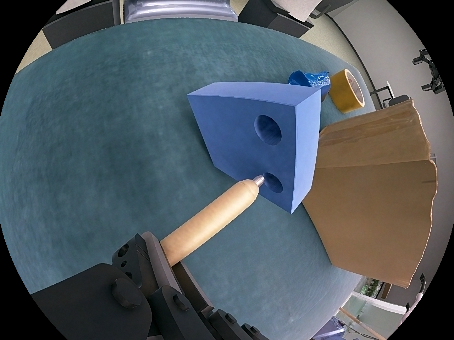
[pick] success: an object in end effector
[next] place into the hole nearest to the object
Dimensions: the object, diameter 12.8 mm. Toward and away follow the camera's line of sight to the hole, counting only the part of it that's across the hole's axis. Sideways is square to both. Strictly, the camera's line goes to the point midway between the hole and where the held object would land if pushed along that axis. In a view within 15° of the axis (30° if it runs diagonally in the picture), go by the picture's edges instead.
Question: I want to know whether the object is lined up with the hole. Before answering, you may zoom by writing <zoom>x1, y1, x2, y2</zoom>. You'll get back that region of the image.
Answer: <zoom>180, 100, 340, 260</zoom>
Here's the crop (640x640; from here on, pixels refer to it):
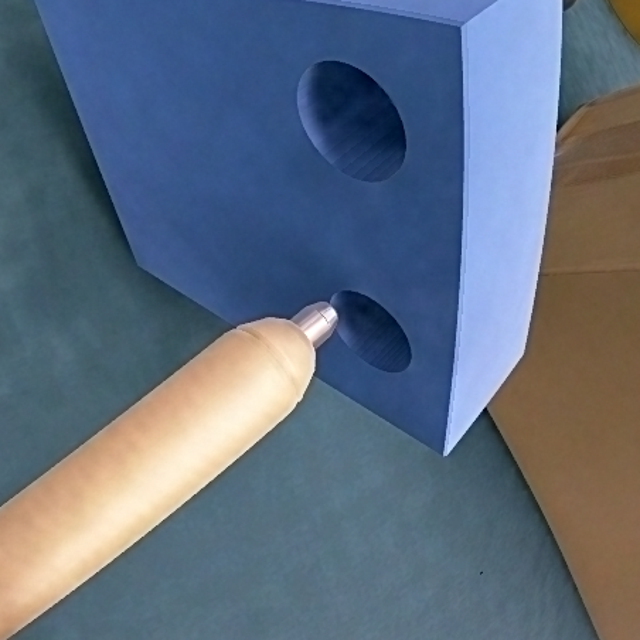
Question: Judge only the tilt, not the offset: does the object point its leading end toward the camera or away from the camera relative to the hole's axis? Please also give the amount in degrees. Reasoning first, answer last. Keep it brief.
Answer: Leading end at [330, 310]
30 mm back along its center line: [152, 459]
If it were straight, that would be at [160, 465]
The difference has a component of 2.3 px away from the camera
At about 1.35 px/mm, that's 2.3 / 1.35 = 1.7 mm
Its rear end leans asin(1.7 / 30) = 3° that way, so its leading end points toward the camera
=> toward, 3 degrees
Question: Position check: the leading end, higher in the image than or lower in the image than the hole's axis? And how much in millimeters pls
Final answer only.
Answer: higher, 6.0 mm
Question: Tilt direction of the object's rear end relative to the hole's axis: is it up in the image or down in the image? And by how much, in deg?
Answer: up, 2 degrees
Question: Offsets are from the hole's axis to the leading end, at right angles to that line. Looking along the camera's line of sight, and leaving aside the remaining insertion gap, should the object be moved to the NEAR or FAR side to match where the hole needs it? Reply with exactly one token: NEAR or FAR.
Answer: FAR
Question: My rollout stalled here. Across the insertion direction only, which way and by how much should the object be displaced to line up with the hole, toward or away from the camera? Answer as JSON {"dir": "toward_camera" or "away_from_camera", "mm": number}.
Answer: {"dir": "away_from_camera", "mm": 7.9}
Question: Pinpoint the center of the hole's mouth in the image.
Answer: [369, 332]
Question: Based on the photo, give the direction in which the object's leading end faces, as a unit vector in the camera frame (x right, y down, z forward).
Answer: [0.76, -0.57, 0.30]
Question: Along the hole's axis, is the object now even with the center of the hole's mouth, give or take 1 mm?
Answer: no
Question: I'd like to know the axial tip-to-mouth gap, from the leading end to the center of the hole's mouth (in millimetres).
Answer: 6.5 mm
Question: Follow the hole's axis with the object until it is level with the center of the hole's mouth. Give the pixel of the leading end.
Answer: [360, 281]
